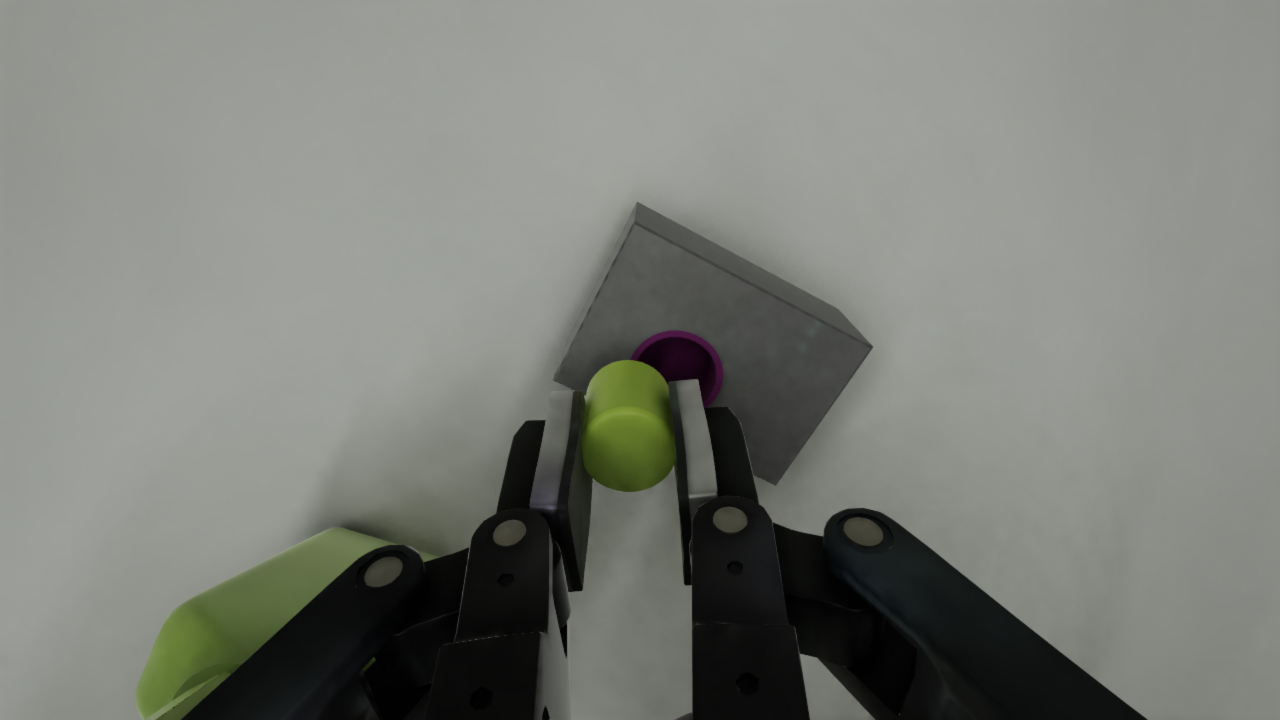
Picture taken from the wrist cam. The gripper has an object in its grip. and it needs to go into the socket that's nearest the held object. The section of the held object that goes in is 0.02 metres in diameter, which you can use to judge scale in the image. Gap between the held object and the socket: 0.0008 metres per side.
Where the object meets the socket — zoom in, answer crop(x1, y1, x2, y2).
crop(460, 250, 780, 570)
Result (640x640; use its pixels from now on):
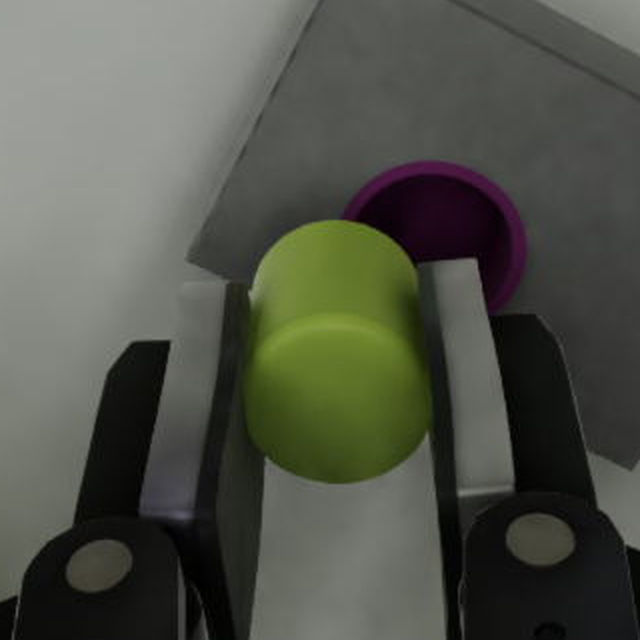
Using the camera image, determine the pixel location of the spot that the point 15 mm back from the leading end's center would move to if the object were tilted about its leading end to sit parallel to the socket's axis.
(332, 357)
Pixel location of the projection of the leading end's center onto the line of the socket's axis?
(436, 317)
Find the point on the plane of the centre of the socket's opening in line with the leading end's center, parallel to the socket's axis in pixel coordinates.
(342, 232)
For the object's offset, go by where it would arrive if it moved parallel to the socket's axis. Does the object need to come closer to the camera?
No.
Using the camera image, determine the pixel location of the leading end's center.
(337, 296)
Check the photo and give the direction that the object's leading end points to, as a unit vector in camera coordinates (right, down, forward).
[0.01, -0.38, 0.92]
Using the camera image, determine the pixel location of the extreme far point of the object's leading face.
(339, 371)
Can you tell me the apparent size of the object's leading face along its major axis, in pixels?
169 px
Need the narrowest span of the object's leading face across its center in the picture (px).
151 px
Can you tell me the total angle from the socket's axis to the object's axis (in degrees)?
1 degree
